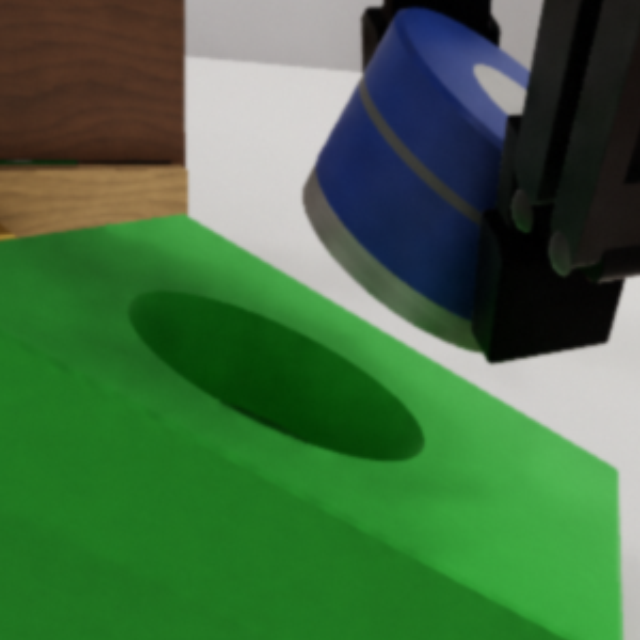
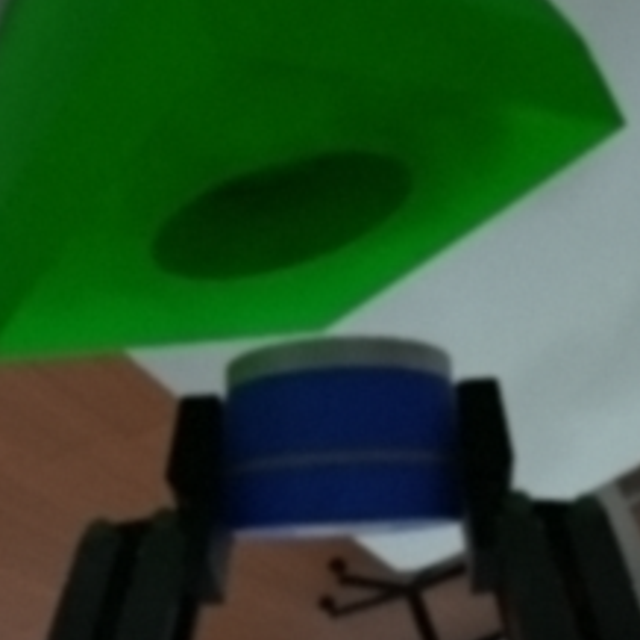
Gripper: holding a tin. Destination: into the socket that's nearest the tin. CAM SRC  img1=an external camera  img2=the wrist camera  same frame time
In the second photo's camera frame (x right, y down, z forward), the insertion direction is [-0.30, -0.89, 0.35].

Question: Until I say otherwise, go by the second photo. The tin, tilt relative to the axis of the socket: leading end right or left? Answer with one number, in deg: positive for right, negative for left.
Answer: 15

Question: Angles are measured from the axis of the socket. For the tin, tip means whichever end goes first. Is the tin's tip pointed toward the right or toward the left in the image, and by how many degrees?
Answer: Toward the right, 15°

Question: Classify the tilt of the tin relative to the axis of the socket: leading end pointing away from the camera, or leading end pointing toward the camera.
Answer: Away

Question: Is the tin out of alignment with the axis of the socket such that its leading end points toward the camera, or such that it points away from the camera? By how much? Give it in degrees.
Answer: Away, 3°

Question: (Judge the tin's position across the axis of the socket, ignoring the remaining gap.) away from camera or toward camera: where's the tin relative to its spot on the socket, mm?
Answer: away from camera, 12.8 mm

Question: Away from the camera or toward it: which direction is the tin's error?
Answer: Away from the camera.

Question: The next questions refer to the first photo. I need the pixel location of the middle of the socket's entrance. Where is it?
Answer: (287, 374)

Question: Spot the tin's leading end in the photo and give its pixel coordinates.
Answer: (421, 263)

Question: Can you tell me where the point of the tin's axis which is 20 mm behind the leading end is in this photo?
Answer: (495, 151)

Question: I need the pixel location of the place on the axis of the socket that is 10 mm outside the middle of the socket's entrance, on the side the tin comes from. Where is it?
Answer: (316, 314)

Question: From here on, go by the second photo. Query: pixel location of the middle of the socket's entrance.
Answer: (283, 222)

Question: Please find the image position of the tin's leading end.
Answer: (338, 367)

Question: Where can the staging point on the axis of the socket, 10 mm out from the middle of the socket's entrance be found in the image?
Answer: (301, 280)

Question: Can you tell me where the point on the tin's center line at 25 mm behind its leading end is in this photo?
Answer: (345, 518)

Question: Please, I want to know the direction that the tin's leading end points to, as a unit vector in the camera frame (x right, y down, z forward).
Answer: [-0.04, -0.92, 0.39]

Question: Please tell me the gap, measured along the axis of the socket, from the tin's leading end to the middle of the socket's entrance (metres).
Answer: 0.0223 m

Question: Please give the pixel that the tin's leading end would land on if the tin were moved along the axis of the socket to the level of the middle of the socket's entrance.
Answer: (299, 246)

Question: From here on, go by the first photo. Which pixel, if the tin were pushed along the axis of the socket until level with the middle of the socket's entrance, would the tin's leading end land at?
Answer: (357, 391)
